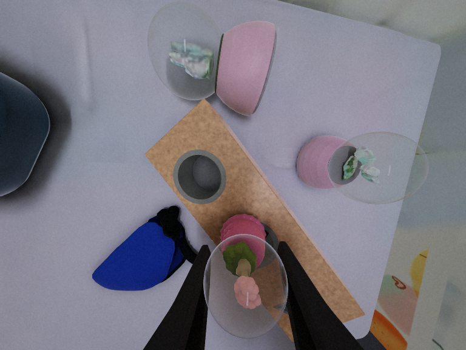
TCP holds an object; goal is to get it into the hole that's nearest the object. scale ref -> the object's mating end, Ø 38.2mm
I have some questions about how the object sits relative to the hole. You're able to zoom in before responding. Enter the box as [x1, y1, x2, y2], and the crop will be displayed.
[170, 140, 380, 350]
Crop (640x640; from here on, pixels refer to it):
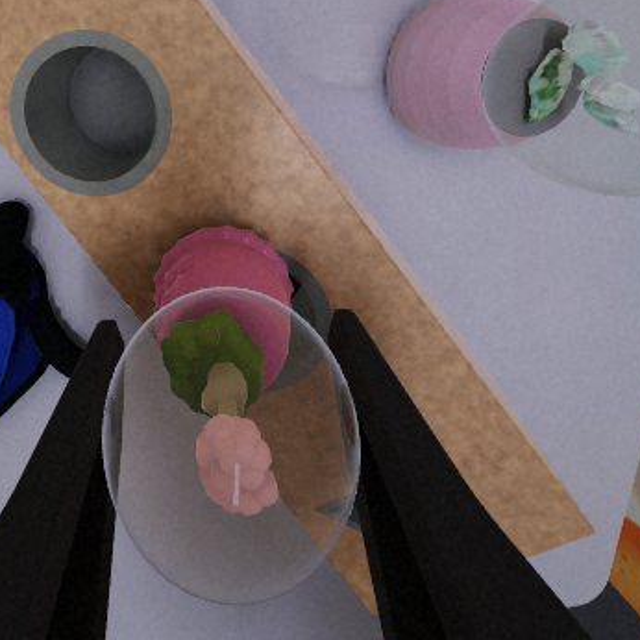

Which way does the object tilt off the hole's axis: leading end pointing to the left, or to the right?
left

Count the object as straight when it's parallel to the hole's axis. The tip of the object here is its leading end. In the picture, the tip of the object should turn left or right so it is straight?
right

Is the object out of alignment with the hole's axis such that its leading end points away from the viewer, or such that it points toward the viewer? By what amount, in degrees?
away, 1°

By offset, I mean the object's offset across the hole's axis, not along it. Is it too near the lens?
Yes

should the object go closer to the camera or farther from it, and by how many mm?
farther from the camera, 11.8 mm

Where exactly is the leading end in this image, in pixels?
[222, 287]

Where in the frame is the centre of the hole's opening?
[246, 320]

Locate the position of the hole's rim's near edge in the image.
[253, 258]

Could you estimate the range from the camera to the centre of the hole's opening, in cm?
14.3 cm

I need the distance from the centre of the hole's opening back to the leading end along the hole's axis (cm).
0.41 cm

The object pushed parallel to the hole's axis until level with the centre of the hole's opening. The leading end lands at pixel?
[223, 279]
